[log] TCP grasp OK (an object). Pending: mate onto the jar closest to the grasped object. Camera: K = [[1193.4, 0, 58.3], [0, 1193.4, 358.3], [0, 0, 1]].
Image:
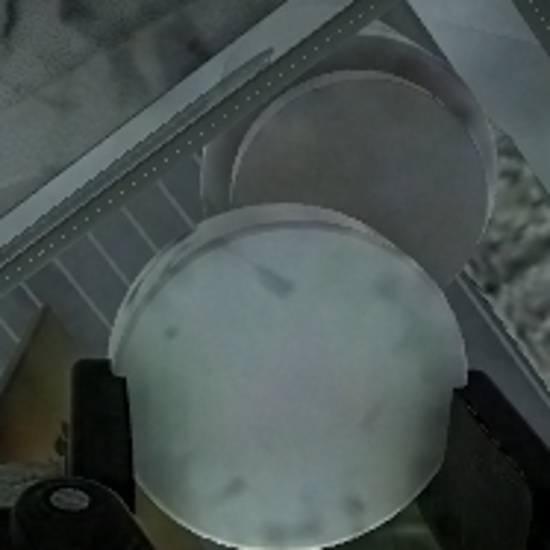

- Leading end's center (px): [272, 364]
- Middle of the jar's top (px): [357, 206]
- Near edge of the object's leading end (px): [227, 208]
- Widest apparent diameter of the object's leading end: 335 px
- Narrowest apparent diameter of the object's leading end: 306 px
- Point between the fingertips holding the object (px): [267, 419]
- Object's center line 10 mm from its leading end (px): [284, 386]
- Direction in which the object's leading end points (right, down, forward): [0.01, -0.29, 0.96]
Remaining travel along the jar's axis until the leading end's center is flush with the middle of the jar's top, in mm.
Hard to tell when looking along the axis: probably 21 to 42 mm. A look from the side would settle it.
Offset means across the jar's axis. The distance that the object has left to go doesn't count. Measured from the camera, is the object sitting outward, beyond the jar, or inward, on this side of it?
Outward
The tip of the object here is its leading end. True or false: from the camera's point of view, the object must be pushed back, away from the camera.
False
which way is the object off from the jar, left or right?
left
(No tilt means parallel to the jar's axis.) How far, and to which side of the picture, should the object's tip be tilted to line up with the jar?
7° to the right
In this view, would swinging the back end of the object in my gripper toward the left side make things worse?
No
